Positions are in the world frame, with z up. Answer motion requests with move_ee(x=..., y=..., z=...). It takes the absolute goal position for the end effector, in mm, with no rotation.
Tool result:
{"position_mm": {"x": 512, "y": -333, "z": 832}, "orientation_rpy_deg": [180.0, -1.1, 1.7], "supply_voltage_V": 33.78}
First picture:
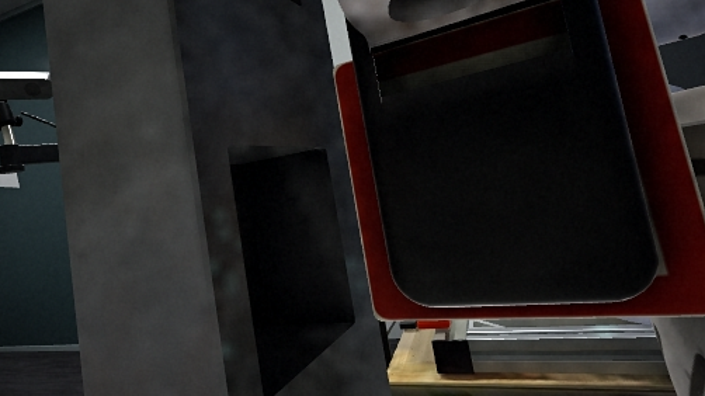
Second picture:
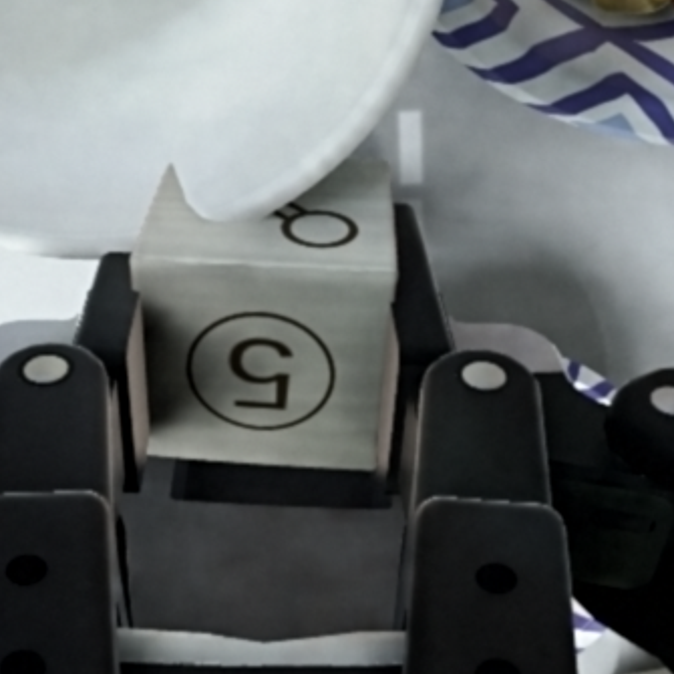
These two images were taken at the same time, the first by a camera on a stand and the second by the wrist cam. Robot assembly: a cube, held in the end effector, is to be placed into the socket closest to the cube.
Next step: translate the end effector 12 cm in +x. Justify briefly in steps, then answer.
Now at {"x": 512, "y": -333, "z": 832}
Move by {"x": 120, "y": 0, "z": 0}
x: 512 + 120 = 632
y: -333 + 0 = -333
z: 832 + 0 = 832
Answer: move_ee(x=632, y=-333, z=832)
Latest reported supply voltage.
33.78 V
